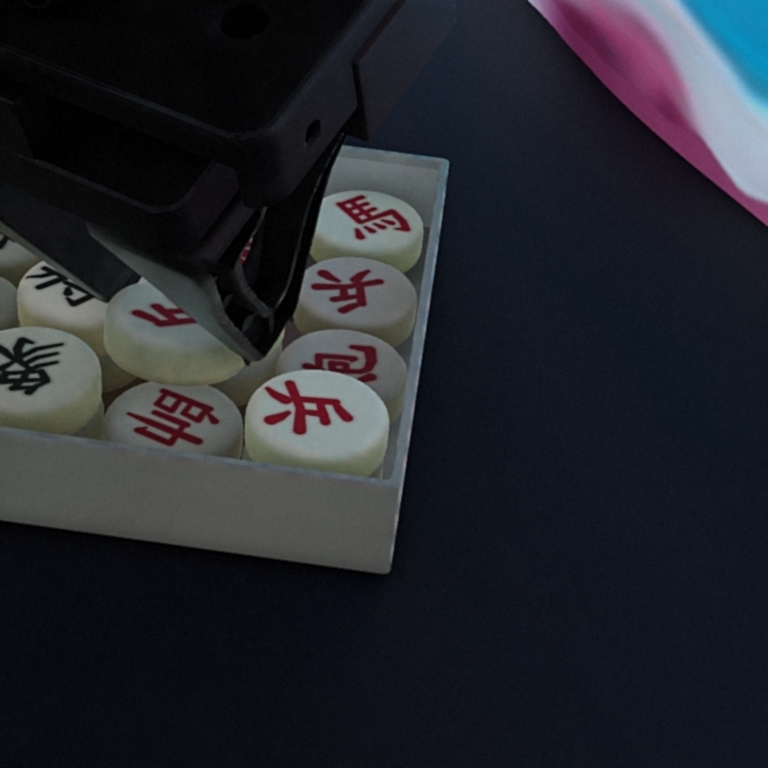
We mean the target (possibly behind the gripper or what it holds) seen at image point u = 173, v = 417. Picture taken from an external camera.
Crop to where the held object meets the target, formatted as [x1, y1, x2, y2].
[80, 280, 310, 510]
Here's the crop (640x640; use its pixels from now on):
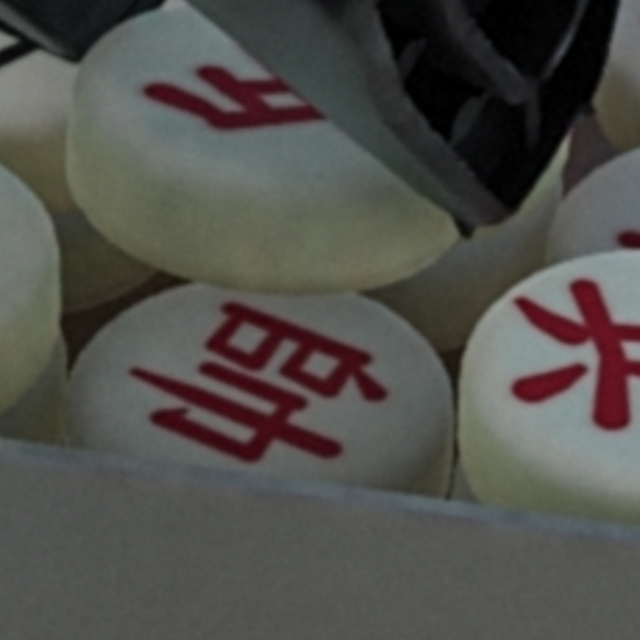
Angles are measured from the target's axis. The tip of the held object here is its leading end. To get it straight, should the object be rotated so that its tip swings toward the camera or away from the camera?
Away from the camera
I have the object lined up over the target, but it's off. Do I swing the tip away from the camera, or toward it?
Away from the camera.
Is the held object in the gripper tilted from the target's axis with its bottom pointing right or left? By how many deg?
left, 5°
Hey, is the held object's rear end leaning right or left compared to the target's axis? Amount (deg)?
right, 5°
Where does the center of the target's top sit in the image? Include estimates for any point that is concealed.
(259, 383)
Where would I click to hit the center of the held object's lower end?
(266, 203)
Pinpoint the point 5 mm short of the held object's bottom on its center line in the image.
(274, 137)
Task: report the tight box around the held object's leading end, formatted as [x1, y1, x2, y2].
[65, 105, 463, 308]
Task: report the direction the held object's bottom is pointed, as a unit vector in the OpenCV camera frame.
[-0.17, 0.85, 0.50]
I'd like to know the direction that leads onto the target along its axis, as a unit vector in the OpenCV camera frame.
[-0.09, 0.78, 0.62]
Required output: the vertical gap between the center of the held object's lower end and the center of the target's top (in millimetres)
15.5 mm
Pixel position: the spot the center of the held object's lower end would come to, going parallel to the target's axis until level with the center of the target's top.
(264, 383)
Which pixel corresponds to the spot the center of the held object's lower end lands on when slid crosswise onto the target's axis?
(262, 202)
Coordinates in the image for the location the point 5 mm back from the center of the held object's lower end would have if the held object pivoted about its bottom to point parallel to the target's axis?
(267, 142)
